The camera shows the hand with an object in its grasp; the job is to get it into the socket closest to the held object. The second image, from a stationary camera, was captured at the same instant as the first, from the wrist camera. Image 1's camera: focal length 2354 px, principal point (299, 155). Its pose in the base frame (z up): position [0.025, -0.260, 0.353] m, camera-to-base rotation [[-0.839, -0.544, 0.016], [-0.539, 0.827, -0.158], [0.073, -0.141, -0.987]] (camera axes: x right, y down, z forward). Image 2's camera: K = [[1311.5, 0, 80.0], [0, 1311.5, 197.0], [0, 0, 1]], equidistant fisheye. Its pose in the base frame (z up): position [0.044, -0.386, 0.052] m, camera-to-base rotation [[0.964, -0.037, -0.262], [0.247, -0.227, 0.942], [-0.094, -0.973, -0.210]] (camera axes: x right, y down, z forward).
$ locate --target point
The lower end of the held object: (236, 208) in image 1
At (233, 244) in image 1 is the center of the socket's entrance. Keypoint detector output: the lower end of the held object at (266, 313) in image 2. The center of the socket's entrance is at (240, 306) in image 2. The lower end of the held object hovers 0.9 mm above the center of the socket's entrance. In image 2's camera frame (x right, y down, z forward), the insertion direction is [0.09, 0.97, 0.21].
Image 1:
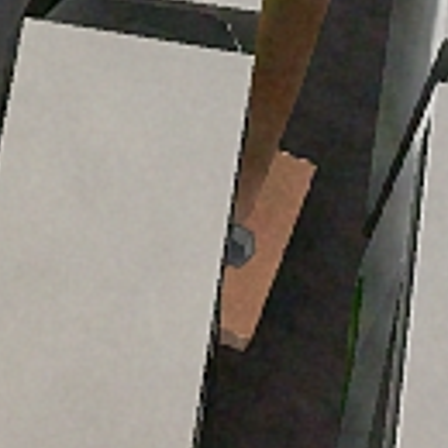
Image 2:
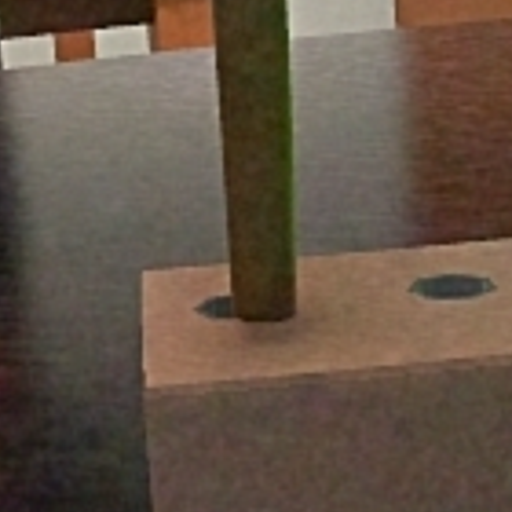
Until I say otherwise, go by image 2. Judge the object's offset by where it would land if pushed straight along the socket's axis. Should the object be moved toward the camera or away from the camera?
away from the camera
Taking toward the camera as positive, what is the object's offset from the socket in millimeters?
5 mm
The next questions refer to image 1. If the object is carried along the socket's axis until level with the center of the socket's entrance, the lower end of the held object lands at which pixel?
(236, 209)
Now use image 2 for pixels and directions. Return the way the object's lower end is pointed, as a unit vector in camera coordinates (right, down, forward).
[0.08, 0.97, 0.21]
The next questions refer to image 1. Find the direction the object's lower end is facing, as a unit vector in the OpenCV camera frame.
[-0.06, 0.15, 0.99]
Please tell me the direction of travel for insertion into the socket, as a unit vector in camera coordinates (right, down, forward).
[-0.07, 0.14, 0.99]
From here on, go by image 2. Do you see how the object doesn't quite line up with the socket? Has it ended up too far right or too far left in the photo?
It's ended up too far right.
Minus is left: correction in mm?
-2 mm
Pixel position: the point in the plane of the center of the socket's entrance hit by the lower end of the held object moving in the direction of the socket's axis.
(266, 325)
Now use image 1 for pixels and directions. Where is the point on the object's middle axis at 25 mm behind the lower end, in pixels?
(242, 184)
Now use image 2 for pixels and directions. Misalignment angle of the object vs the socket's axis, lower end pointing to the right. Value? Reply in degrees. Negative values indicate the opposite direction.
-1
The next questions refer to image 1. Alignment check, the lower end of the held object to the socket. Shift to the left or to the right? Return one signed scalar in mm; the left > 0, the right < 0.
0
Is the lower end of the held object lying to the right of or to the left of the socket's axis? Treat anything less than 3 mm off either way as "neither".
neither
